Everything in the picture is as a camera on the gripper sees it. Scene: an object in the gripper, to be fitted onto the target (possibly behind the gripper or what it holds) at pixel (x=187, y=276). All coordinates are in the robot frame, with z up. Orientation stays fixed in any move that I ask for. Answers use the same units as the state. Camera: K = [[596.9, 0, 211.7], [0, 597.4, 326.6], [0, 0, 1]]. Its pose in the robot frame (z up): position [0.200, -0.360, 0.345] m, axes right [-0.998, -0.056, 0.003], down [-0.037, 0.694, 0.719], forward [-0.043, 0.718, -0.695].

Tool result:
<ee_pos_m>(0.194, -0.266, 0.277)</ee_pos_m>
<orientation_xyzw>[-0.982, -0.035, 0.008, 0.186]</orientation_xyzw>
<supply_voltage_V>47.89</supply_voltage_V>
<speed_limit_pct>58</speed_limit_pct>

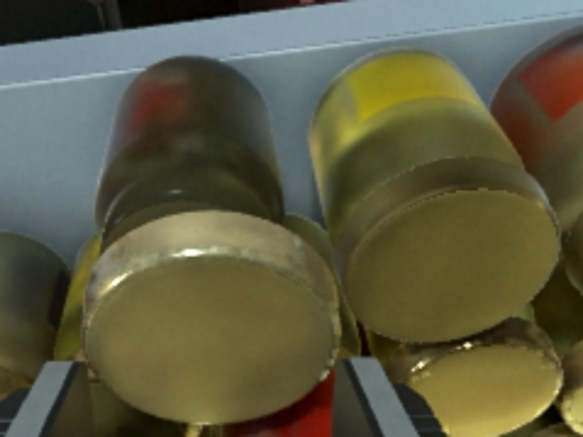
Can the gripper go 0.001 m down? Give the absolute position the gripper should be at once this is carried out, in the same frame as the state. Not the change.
(0.194, -0.266, 0.276)

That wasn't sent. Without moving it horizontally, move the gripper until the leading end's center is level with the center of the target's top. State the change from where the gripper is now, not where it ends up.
(0.000, 0.000, -0.022)
